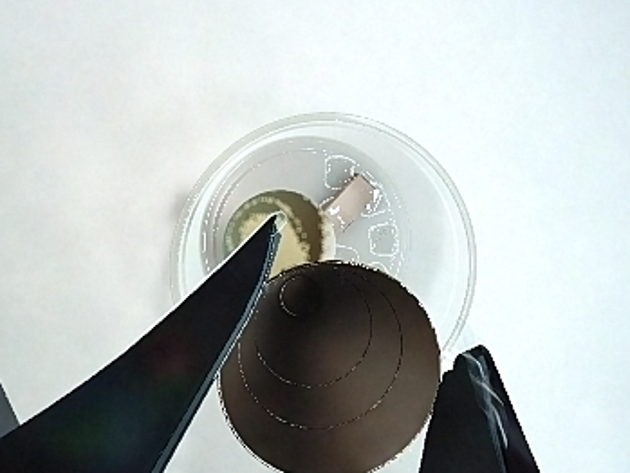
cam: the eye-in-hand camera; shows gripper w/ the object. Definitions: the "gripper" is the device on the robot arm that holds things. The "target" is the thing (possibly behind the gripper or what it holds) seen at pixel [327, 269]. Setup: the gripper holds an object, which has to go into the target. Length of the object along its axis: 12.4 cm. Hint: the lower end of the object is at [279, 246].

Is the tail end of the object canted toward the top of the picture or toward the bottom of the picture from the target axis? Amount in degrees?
0 degrees

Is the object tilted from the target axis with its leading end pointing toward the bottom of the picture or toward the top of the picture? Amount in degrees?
0 degrees

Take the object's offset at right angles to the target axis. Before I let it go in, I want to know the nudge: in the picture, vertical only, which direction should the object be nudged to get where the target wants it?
Down

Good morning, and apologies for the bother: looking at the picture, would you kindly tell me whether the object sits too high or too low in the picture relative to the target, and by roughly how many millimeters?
Too high, by 13.3 mm
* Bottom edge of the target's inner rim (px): [327, 414]
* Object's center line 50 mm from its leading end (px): [291, 274]
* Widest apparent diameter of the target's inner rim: 296 px
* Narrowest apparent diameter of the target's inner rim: 287 px
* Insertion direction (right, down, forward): [-0.08, -0.04, 1.00]
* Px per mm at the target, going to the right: 2.0
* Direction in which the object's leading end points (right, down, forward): [-0.08, -0.05, 1.00]

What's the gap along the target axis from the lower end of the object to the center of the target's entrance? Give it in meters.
Unclear at this size: roughly 0.0020 to 0.0260 m. A closer look would help.
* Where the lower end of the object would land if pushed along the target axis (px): [277, 242]
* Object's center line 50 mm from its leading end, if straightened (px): [291, 272]
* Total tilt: 1 degree
